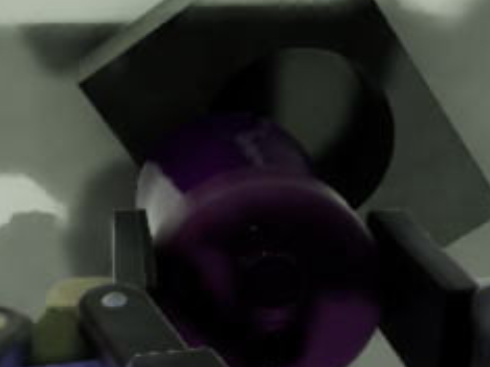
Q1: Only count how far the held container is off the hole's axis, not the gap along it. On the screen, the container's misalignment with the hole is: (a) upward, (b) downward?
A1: (b) downward
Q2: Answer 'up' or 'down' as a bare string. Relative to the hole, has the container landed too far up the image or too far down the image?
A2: down
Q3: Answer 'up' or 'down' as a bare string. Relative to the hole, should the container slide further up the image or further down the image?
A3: up
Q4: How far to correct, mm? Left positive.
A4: -17 mm
